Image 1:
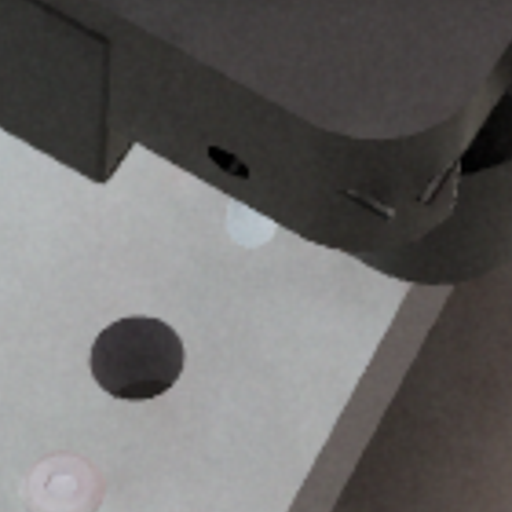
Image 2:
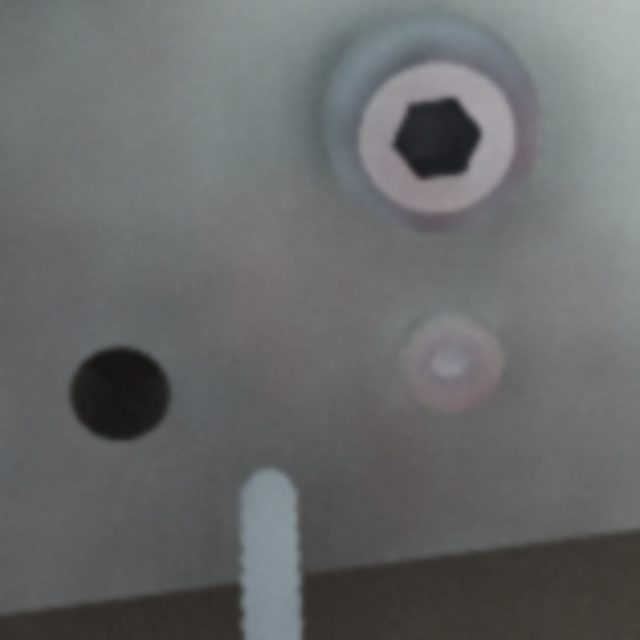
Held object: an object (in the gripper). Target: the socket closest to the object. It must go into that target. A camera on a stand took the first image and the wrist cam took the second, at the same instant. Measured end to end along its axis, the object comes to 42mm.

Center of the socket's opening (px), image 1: [136, 358]
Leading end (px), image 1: [249, 228]
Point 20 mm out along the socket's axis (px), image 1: [110, 210]
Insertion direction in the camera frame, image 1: [0.14, 0.43, 0.89]
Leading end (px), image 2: [268, 488]
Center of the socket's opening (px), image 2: [120, 394]
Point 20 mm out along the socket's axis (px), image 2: [102, 545]
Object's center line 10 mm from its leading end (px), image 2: [271, 599]
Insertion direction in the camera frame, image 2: [-0.03, -0.25, 0.97]
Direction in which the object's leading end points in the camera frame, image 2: [-0.03, -0.44, 0.90]
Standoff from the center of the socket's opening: 6.6 mm
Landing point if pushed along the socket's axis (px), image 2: [266, 441]
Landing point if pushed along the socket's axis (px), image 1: [257, 276]

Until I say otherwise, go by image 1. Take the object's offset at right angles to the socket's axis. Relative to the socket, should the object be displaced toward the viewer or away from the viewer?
Toward the viewer

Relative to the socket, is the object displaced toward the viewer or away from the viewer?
Away from the viewer

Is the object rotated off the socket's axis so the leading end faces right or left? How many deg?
Hard to tell from this view: somewhere between 31° left and 1° right. A closer look or another angle would help.

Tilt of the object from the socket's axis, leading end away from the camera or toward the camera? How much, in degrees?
Hard to tell from this view: probably between 18° toward and 17° away. A closer look or another angle would help.

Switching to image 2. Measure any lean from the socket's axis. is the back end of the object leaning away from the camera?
yes

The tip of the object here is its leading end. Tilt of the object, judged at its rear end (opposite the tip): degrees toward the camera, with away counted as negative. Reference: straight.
-11°
